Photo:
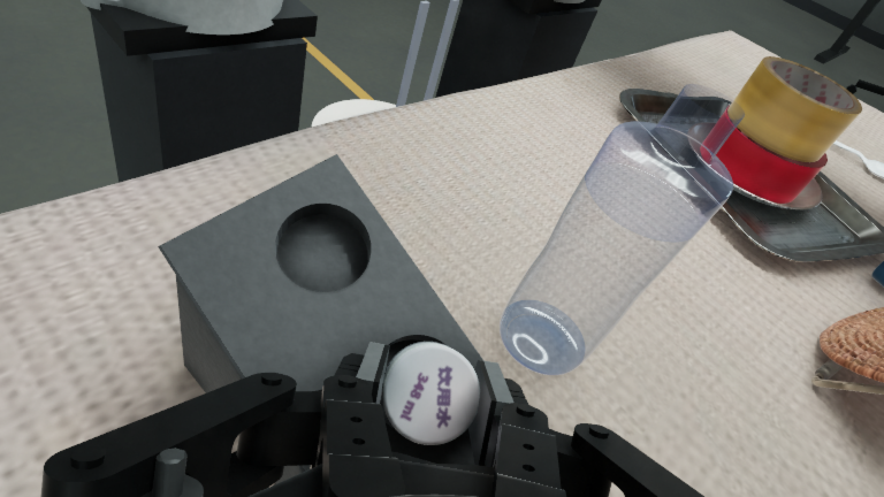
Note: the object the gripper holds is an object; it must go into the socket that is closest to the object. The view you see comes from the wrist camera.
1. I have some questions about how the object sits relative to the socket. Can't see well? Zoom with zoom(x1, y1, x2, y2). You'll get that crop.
zoom(310, 287, 520, 497)
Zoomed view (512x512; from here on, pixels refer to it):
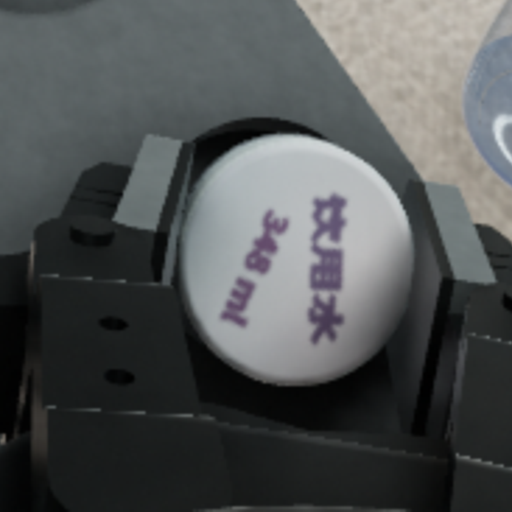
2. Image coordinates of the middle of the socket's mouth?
(264, 236)
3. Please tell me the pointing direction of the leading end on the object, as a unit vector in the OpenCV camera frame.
[-0.07, 0.18, 0.98]
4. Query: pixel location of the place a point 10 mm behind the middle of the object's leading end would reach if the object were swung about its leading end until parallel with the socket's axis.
(302, 240)
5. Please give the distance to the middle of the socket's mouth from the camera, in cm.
20.2 cm
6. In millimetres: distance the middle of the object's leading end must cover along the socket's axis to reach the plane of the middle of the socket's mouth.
Hard to tell from nearly end-on: roughly 2 to 23 mm. A side view would help.
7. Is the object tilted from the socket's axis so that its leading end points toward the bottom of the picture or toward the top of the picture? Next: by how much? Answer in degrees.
9° up
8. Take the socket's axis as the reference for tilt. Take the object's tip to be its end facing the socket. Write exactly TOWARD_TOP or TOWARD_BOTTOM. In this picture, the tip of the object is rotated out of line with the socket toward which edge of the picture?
TOWARD_TOP
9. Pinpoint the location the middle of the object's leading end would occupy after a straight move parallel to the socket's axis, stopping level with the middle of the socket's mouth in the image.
(276, 251)
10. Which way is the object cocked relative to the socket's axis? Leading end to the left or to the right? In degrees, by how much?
9° right
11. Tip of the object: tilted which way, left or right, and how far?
9° to the right
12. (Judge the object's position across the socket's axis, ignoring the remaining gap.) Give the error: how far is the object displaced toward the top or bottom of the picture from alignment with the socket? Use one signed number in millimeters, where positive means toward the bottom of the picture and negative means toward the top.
+2.0 mm
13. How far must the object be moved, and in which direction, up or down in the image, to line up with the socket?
2.0 mm up
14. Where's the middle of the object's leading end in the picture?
(286, 247)
